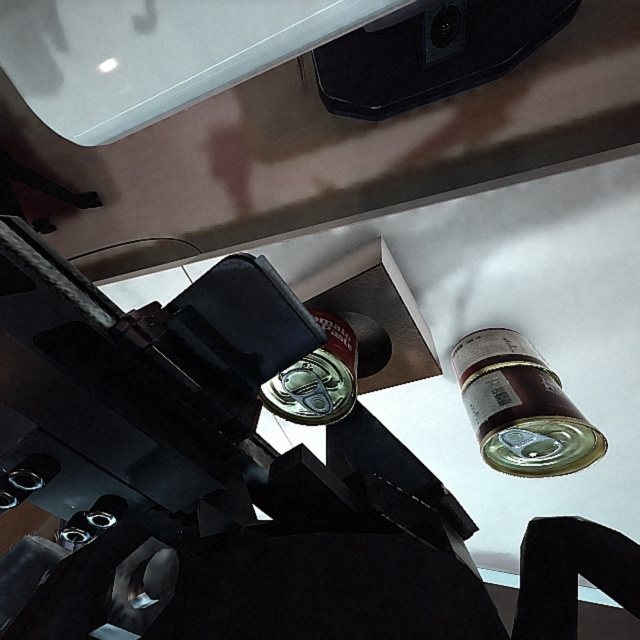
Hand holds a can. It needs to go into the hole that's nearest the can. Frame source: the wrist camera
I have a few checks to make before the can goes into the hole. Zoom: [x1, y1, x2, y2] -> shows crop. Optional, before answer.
[220, 210, 460, 450]
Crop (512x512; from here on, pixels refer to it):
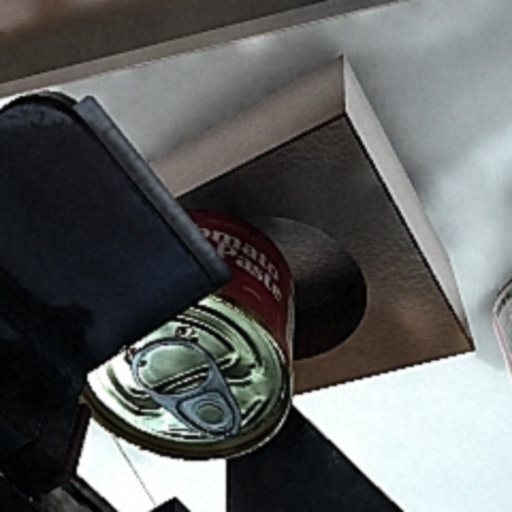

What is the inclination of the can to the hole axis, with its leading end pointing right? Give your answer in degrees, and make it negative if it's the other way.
0

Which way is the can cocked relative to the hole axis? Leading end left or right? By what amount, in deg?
0 degrees

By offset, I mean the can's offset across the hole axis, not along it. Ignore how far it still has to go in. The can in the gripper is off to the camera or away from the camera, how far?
To the camera, 1.4 mm.

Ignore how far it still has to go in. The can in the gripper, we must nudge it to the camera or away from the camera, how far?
Away from the camera, 1.4 mm.

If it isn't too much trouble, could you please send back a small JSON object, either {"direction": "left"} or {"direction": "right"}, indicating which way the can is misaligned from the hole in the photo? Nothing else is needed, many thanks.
{"direction": "left"}

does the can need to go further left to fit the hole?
no

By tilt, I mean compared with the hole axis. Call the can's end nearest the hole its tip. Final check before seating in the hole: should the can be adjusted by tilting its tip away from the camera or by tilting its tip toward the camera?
It should be adjusted by tilting its tip 6° toward the camera.

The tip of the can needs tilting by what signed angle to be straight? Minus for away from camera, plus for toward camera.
+6°
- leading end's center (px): (204, 286)
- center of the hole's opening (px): (267, 296)
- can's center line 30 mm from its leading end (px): (181, 357)
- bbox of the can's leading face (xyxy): [118, 206, 294, 354]
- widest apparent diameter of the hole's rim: 193 px
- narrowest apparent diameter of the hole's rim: 142 px
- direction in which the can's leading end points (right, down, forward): [0.17, -0.48, 0.86]
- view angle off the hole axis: 42 degrees
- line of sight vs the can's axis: 37 degrees
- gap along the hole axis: 3.9 mm
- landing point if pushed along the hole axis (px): (207, 278)
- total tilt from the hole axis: 6 degrees
